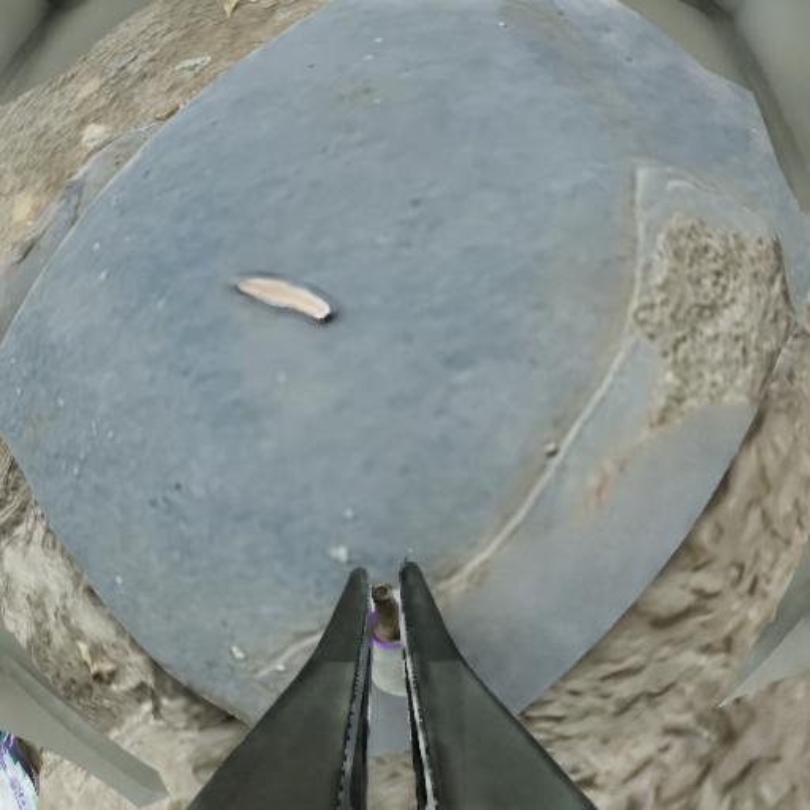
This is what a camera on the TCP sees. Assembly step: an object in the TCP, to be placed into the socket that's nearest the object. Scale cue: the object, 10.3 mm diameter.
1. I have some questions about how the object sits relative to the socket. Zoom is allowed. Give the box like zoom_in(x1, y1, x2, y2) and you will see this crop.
zoom_in(310, 560, 470, 720)
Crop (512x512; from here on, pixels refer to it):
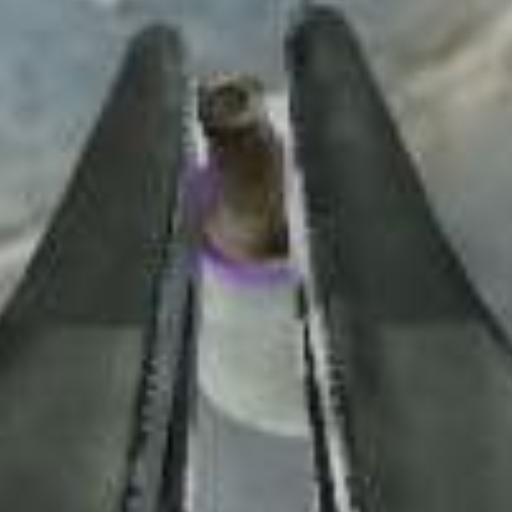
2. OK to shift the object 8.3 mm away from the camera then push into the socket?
Yes. It's already straight, so go ahead.
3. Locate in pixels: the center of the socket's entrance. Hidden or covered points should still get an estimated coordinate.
(261, 205)
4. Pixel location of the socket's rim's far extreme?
(242, 142)
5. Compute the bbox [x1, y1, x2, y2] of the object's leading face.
[209, 175, 319, 270]
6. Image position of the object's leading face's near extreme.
(278, 268)
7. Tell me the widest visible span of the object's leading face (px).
111 px
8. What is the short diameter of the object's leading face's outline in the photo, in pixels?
93 px
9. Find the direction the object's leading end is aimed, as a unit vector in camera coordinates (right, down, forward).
[0.10, 0.84, 0.53]
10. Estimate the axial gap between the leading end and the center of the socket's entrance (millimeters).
11.9 mm
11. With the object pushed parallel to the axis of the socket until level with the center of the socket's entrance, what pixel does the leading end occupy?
(280, 274)
